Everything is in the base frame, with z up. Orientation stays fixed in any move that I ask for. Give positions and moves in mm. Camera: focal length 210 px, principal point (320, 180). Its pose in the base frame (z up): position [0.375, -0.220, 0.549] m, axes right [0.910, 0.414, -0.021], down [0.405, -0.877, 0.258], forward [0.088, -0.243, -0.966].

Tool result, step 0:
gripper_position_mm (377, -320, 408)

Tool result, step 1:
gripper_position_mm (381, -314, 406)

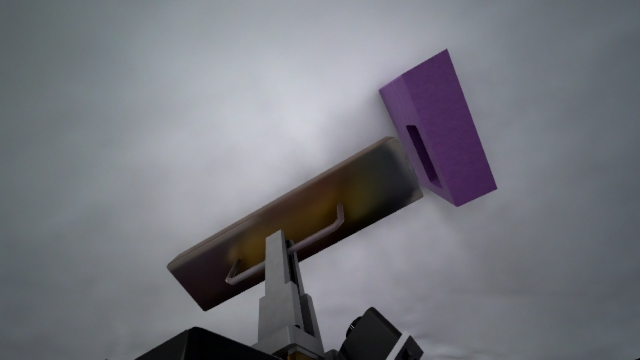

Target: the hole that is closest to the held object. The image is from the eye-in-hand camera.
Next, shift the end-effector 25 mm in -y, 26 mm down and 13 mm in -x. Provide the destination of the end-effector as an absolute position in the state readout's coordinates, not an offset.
(368, -339, 380)
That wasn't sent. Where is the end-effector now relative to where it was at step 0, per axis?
(4, 6, -2)
